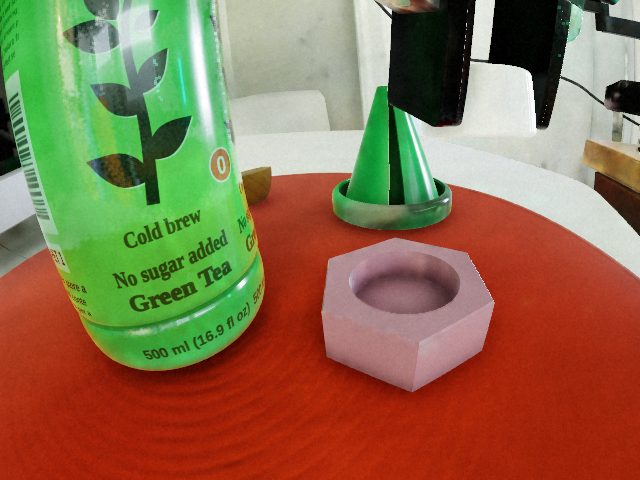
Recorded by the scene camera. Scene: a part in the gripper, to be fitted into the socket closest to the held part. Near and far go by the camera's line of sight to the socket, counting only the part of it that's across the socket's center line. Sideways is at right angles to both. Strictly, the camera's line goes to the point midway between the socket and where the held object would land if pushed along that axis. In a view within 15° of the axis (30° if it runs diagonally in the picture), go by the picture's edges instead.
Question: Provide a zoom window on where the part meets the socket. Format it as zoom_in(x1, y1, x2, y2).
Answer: zoom_in(310, 70, 640, 400)
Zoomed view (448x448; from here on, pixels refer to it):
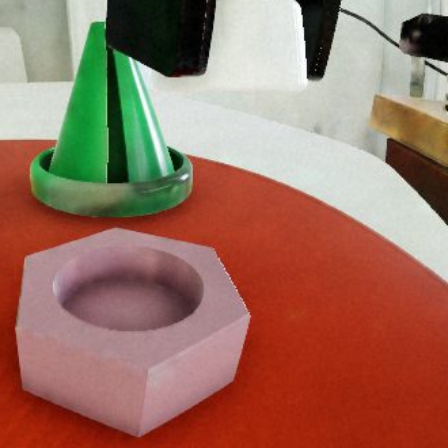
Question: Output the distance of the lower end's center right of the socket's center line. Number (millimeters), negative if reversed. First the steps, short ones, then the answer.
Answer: Lower end at (229, 89), socket at (129, 282)
Gap along the axis ≈ 39.5 mm
Pushed straight in, it lands at (213, 269)
Its miss has a component of 82.5 px right
Scale that way ≈ 4.55 px/mm
Offset = 82.5 / 4.55 = 18.1 mm
Answer: +18.1
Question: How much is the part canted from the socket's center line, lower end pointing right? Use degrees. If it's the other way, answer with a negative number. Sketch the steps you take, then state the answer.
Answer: Lower end at (229, 89)
10 mm back along its center line: (225, 37)
If it were straight, that would be at (229, 37)
The difference has a component of 3.6 px left
At about 5.21 px/mm, that's 3.6 / 5.21 = 0.7 mm
Its upper end leans asin(0.7 / 10) = 4° that way, so its lower end points right
Answer: +4
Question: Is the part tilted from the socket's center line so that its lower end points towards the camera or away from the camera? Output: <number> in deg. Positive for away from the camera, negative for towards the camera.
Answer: -8
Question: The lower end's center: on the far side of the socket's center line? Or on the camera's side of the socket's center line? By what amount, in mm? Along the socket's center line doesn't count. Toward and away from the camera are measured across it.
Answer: far side, 8.3 mm
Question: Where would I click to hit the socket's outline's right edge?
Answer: (204, 290)
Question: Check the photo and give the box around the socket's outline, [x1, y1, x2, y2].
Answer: [53, 245, 204, 331]
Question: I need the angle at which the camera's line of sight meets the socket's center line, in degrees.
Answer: 56 degrees
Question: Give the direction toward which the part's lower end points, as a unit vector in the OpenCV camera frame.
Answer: [0.11, 0.95, 0.30]
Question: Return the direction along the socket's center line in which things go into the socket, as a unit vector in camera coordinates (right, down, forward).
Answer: [0.09, 0.89, 0.44]
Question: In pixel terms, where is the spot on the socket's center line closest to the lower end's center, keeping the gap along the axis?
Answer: (131, 92)
